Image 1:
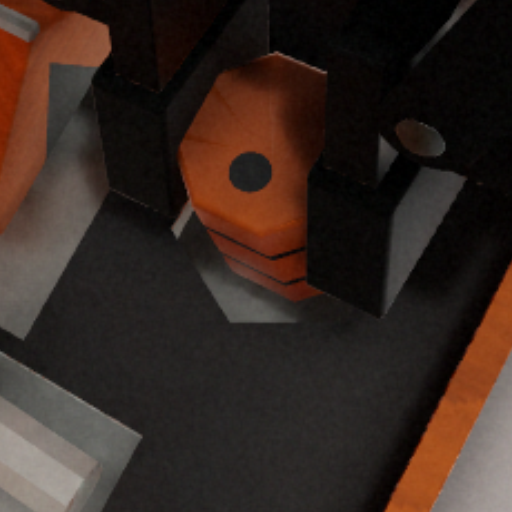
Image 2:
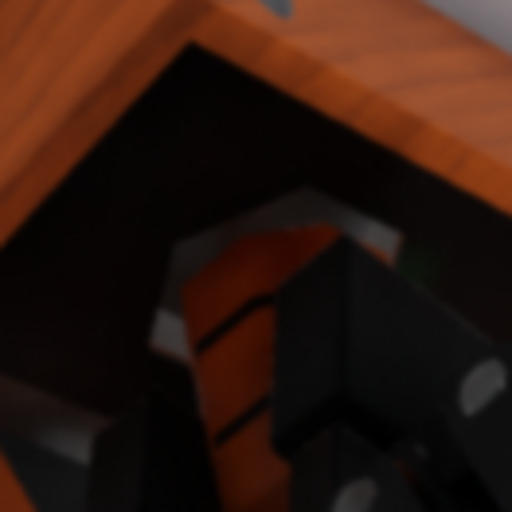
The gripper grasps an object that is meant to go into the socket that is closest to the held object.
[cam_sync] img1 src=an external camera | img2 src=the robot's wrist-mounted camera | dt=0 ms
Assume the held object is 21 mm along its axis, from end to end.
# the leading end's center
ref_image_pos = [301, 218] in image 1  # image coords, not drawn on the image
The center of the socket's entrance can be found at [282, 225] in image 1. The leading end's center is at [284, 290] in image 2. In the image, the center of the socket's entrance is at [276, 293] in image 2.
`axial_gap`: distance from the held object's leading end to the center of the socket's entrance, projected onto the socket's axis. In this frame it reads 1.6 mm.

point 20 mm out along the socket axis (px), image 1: [279, 170]
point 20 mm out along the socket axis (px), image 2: [359, 491]
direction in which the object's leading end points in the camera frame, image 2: [-0.18, -0.75, 0.64]
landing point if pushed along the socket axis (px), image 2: [277, 275]
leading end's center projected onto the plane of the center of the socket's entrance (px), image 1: [301, 222]

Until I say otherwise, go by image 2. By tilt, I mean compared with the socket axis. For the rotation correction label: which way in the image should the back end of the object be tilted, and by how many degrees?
Right, 7°

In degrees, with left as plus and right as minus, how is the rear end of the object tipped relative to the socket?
+7°

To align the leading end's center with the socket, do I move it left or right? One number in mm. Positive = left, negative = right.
0.6

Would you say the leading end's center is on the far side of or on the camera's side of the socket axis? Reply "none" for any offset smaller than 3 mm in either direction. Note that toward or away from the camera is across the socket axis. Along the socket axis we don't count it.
none

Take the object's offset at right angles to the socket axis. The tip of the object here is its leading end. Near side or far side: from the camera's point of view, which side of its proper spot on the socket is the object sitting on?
Near side
